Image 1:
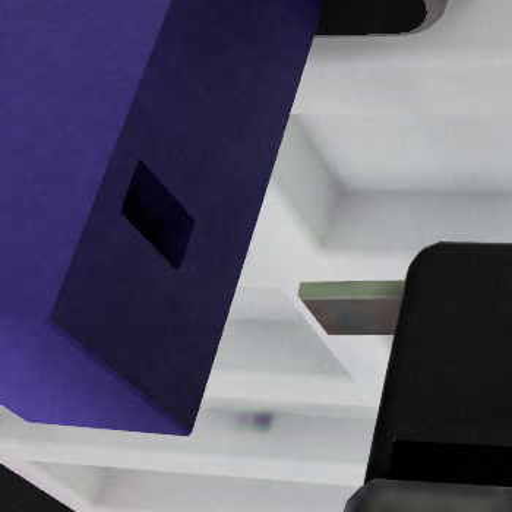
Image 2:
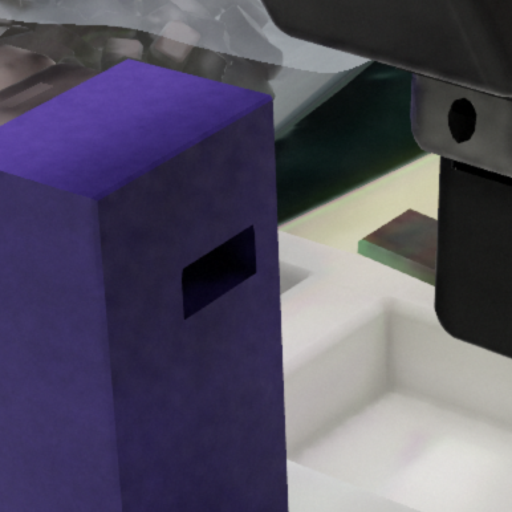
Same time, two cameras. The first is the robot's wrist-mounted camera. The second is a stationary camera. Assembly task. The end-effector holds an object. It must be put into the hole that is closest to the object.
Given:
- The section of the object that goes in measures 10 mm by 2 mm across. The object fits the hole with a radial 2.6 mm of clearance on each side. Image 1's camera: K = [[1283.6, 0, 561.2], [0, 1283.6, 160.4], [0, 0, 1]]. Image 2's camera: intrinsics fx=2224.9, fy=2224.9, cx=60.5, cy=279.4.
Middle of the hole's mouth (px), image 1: (159, 216)
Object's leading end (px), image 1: (313, 309)
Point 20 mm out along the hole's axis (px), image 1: (312, 223)
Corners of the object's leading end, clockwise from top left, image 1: (299, 281), (328, 320), (326, 336), (296, 298)
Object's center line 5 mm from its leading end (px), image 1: (356, 309)
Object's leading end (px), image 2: (383, 229)
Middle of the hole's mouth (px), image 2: (219, 271)
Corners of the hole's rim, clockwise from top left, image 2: (181, 270), (254, 223), (256, 272), (184, 320)
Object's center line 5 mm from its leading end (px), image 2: (417, 244)
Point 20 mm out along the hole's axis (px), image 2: (349, 312)
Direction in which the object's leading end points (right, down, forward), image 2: [-0.73, -0.35, 0.59]
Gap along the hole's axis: 23.9 mm
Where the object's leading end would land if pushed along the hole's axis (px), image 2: (223, 183)
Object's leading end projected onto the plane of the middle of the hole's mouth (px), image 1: (121, 298)
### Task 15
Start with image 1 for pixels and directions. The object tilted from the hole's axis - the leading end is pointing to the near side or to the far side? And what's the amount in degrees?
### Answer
4° to the near side
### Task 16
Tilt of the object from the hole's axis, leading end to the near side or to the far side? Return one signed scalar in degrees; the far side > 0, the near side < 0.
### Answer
-4
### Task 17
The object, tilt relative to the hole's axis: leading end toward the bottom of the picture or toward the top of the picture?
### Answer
Down
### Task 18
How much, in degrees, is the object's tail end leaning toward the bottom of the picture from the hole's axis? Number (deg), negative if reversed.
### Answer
-4
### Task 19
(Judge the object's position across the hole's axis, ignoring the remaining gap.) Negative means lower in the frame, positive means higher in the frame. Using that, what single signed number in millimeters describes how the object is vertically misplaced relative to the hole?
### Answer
-9.7 mm
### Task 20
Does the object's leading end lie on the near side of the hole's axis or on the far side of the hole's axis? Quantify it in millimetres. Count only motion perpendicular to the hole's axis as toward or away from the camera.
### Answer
6.7 mm to the near side
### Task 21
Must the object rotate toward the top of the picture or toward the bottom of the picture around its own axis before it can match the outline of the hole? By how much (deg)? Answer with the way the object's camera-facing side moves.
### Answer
1° up
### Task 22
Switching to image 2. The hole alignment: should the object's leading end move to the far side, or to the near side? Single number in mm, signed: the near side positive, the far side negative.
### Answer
-4.9
